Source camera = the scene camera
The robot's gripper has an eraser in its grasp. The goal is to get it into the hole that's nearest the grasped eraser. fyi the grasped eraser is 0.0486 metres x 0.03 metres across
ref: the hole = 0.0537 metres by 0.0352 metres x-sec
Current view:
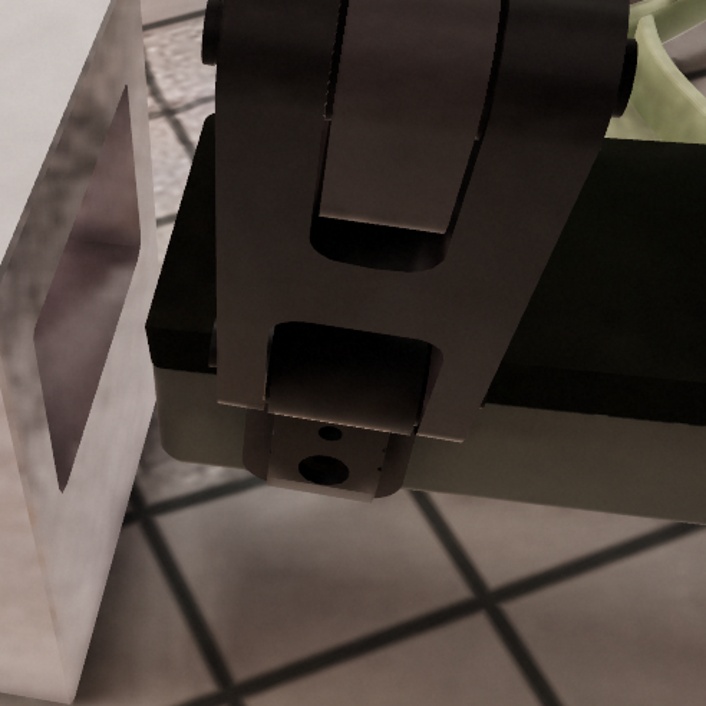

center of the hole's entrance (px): [95, 285]
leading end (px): [180, 280]
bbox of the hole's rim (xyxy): [31, 78, 141, 502]
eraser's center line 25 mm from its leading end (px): [343, 295]
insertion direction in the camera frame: [-0.98, -0.12, 0.17]
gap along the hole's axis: 11 mm
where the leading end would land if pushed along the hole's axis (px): [111, 273]
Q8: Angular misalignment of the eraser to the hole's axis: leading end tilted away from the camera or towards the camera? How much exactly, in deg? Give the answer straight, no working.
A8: 1° away
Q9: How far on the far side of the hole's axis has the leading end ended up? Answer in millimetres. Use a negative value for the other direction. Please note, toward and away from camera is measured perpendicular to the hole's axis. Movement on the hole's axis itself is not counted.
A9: 10
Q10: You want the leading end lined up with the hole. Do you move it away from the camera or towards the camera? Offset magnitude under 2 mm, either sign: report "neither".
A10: towards
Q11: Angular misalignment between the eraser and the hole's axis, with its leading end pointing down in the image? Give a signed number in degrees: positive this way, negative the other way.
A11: 1
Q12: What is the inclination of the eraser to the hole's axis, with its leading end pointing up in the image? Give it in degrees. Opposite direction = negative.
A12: -1
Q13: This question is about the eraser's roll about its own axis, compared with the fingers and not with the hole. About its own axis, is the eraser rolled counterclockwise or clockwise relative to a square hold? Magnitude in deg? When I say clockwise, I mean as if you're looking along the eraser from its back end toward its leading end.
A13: 0°
